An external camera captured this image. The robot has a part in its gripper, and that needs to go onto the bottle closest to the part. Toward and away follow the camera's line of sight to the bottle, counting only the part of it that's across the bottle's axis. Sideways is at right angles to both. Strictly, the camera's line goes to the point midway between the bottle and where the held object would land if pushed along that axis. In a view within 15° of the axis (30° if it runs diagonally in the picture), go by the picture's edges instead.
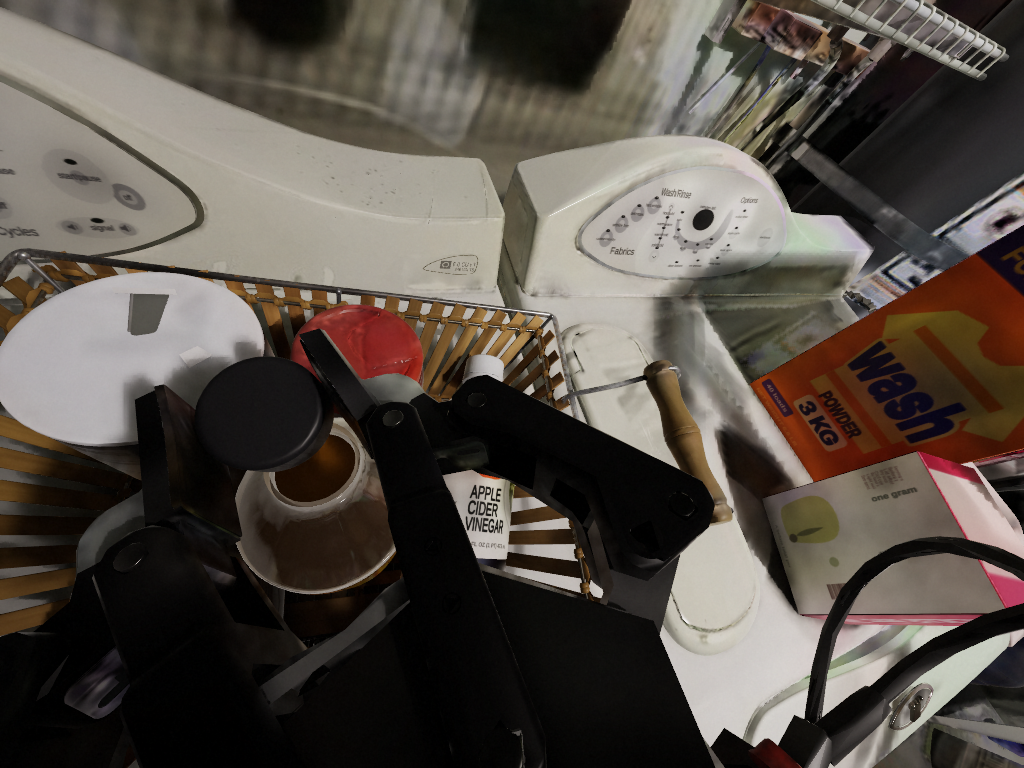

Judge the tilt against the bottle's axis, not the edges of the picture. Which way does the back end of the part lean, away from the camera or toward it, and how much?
Toward the camera, 12 degrees.
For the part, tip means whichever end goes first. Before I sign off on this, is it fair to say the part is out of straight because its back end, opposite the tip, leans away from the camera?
No
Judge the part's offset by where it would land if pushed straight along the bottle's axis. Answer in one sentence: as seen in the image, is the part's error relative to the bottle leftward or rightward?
Its error is leftward.
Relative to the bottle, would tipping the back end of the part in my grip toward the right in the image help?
Yes
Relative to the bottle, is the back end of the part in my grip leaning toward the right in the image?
No
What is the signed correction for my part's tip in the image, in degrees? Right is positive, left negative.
-8°
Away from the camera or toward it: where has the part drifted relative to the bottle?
Away from it
